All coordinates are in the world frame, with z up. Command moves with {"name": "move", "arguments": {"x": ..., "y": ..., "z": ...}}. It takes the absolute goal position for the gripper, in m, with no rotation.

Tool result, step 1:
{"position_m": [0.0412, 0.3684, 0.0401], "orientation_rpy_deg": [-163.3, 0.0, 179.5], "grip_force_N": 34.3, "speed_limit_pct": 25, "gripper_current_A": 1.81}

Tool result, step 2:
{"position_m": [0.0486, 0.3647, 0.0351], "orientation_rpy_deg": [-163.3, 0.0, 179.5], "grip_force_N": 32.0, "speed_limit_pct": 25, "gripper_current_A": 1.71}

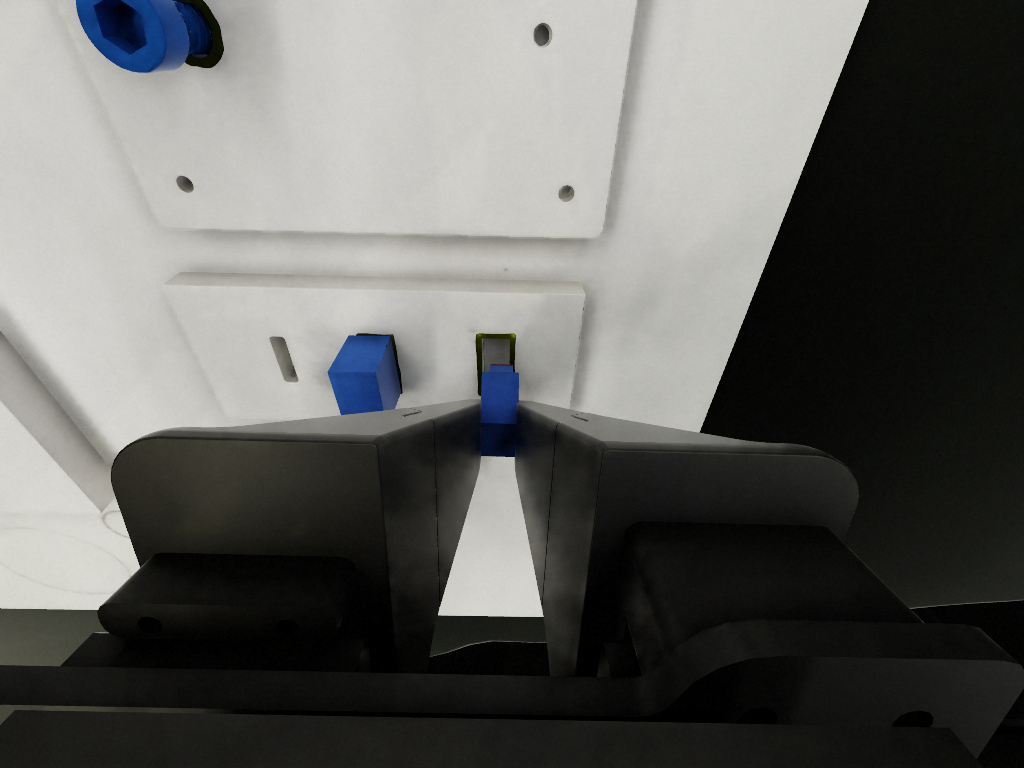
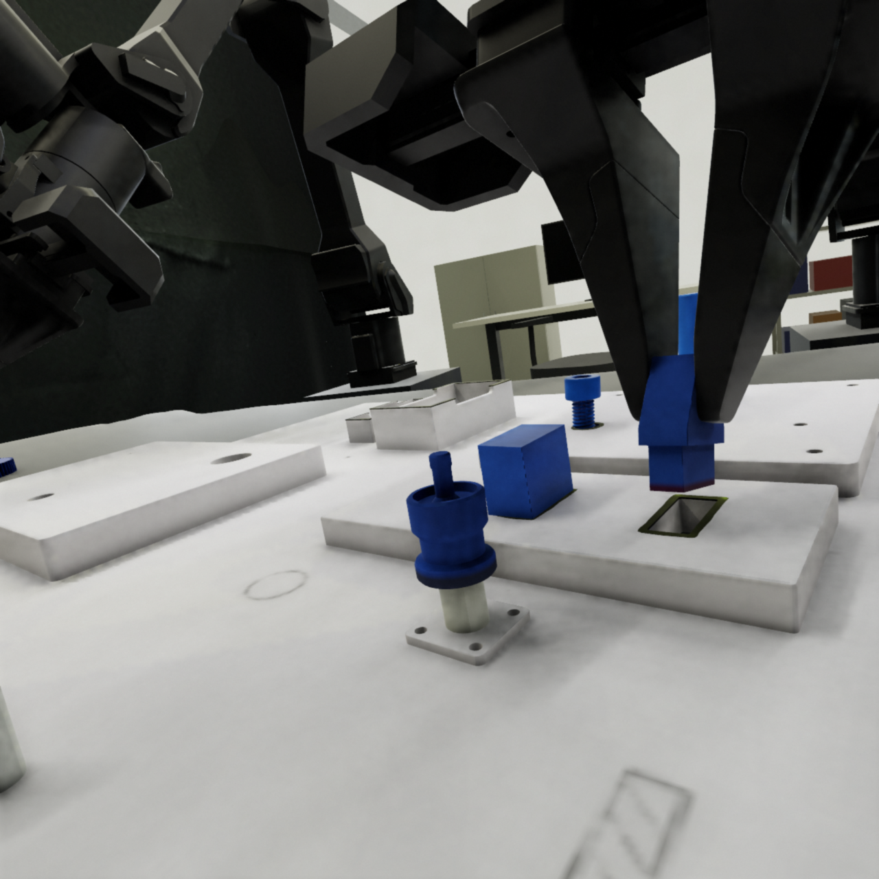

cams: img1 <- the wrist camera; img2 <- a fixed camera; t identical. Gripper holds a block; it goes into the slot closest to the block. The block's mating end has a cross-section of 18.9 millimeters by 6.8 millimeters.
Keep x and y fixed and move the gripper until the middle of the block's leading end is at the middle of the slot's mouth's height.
{"name": "move", "arguments": {"x": 0.0486, "y": 0.3647, "z": 0.0277}}

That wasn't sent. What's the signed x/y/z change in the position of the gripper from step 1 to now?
[0.0074, -0.0037, -0.0050]

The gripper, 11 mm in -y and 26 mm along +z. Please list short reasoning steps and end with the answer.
Now at [0.0486, 0.3647, 0.0351]
Move by [0.0000, -0.0110, 0.0260]
x: 0.0486 + 0.0000 = 0.0486
y: 0.3647 - 0.0110 = 0.3537
z: 0.0351 + 0.0260 = 0.0611
=> {"name": "move", "arguments": {"x": 0.0486, "y": 0.3537, "z": 0.0611}}
